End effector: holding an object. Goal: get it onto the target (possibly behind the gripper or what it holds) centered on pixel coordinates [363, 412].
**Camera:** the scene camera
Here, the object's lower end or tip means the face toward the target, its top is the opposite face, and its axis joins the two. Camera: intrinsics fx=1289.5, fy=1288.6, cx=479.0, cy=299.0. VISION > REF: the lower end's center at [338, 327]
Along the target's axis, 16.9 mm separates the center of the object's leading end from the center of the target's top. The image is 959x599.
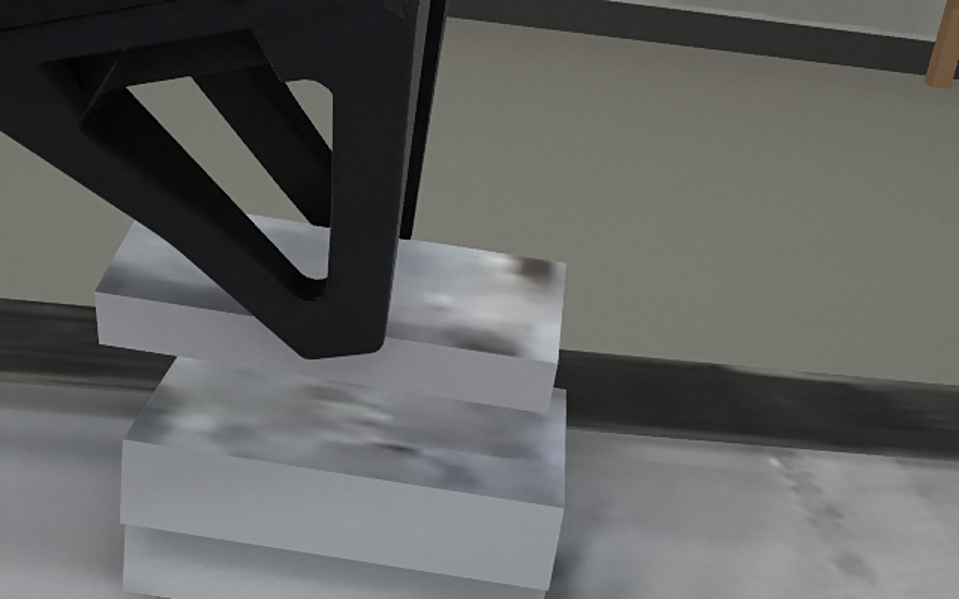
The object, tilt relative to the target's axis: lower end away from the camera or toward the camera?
away

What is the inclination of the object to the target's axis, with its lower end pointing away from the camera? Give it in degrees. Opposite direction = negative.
15

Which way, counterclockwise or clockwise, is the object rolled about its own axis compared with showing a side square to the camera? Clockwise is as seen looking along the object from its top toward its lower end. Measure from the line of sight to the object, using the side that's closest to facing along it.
clockwise

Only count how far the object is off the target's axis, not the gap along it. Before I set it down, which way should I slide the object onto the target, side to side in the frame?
Right

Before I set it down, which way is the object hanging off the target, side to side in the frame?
Left

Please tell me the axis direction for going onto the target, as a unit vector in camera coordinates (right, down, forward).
[-0.14, 0.91, 0.39]

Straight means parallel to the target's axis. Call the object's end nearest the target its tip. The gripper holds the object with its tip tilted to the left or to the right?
The tip is tilted to the right.

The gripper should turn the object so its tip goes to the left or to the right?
So the tip goes to the left.

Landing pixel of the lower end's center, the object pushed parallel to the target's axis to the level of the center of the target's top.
[330, 407]

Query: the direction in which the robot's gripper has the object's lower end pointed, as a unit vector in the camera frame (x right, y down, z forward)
[-0.11, 0.78, 0.61]

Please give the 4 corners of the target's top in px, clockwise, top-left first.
[192, 330], [568, 388], [566, 509], [119, 440]

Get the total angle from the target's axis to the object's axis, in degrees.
15
